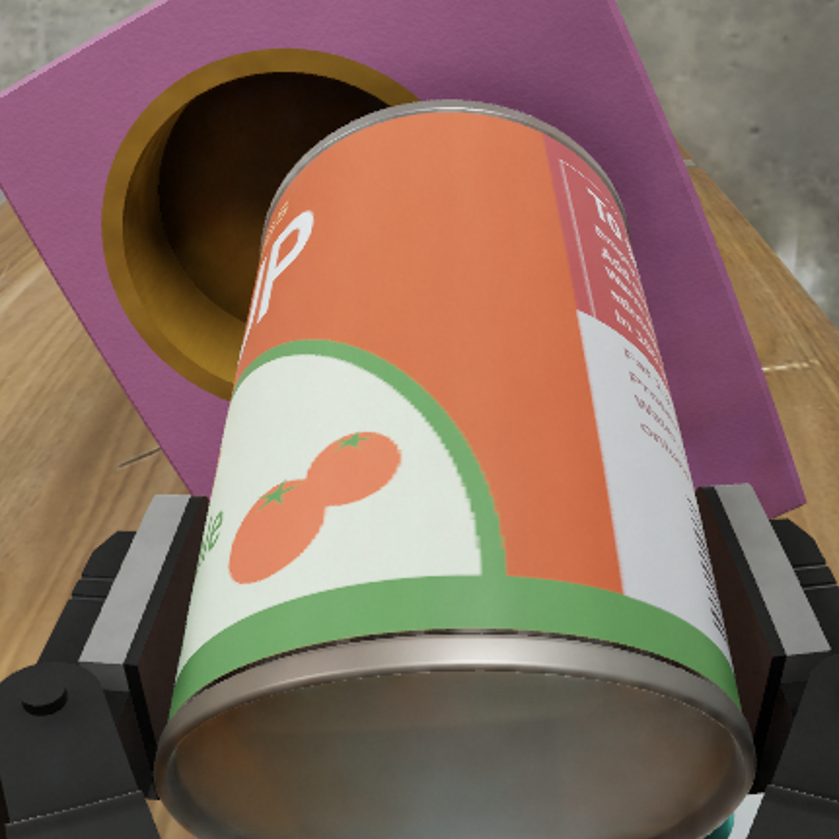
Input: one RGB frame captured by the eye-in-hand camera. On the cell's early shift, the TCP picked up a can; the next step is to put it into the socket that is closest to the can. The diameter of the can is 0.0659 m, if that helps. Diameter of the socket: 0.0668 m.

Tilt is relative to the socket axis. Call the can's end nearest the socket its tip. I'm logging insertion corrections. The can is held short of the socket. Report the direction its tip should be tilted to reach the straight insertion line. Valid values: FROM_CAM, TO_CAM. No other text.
FROM_CAM
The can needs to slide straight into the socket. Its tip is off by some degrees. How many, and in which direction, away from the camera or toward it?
16 degrees, toward the camera.
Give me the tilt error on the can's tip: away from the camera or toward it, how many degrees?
Toward the camera, 16°
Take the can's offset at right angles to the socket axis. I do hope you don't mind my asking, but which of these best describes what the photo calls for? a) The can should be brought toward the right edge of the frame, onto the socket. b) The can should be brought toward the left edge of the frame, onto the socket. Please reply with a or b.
b
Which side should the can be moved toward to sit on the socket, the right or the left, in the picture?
left
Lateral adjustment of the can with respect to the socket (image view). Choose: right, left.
Left
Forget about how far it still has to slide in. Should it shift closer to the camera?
No
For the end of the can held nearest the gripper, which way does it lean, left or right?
right
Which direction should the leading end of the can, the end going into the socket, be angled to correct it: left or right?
right
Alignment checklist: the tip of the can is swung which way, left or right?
left
